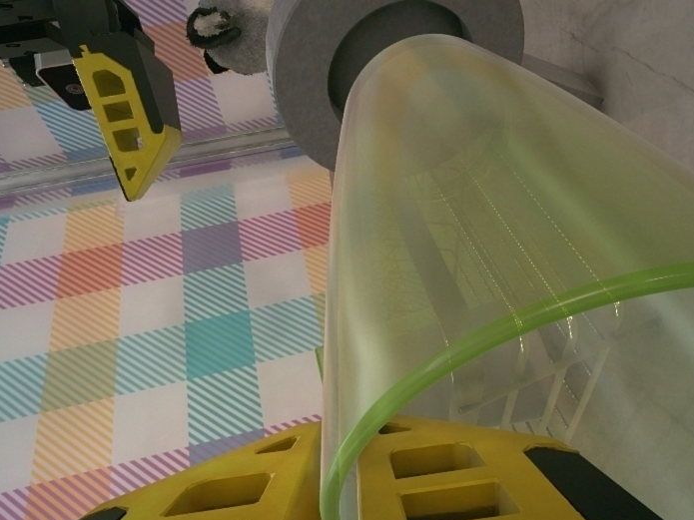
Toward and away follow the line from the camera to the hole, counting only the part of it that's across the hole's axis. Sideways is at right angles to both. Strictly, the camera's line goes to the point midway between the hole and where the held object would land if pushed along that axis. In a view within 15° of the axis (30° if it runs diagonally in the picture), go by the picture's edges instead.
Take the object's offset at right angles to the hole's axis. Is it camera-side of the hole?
Yes.

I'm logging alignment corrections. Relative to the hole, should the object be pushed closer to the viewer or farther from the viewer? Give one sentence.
It should be pushed farther from the viewer.

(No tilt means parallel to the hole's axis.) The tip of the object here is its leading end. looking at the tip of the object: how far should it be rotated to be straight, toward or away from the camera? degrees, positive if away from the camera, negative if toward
-14.4°

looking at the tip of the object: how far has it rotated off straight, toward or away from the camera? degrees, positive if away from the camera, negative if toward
+14.4°
